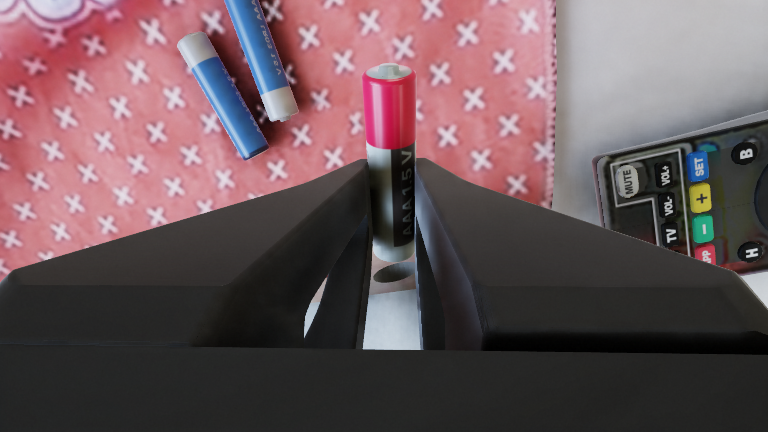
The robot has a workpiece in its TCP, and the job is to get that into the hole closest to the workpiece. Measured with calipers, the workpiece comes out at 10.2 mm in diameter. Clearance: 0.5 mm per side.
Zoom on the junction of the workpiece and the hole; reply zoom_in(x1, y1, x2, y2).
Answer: zoom_in(290, 120, 550, 380)
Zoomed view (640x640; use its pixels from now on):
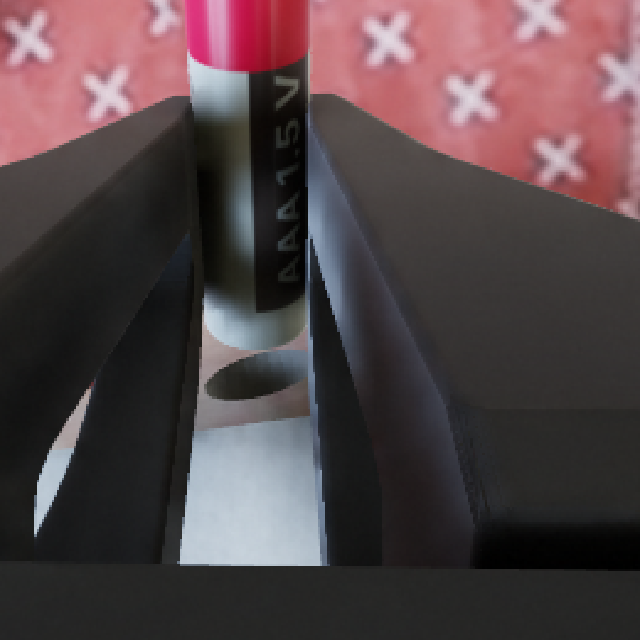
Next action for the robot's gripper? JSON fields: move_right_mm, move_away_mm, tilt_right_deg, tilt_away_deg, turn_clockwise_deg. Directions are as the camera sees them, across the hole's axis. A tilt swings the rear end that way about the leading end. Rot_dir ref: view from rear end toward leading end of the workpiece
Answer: {"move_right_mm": -1.1, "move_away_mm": -2.4, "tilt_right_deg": -10, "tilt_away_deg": 22, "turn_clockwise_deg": 0}
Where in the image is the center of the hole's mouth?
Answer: (260, 373)
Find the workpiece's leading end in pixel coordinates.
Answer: (257, 320)
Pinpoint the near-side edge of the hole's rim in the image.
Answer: (266, 395)
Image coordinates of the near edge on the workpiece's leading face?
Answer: (263, 354)
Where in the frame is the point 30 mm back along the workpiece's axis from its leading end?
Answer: (248, 40)
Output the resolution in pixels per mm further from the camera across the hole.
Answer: 3.8
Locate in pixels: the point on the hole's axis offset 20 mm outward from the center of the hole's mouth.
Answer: (206, 178)
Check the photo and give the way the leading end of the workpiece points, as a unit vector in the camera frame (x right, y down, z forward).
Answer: [0.04, 0.82, 0.58]
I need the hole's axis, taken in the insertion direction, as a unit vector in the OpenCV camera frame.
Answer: [0.26, 0.93, 0.25]
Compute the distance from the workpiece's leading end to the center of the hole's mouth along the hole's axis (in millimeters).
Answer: 4.5 mm
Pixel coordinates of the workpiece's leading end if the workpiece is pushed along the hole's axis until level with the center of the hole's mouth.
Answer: (268, 362)
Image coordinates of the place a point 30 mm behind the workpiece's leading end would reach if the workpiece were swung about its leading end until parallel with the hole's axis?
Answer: (175, 20)
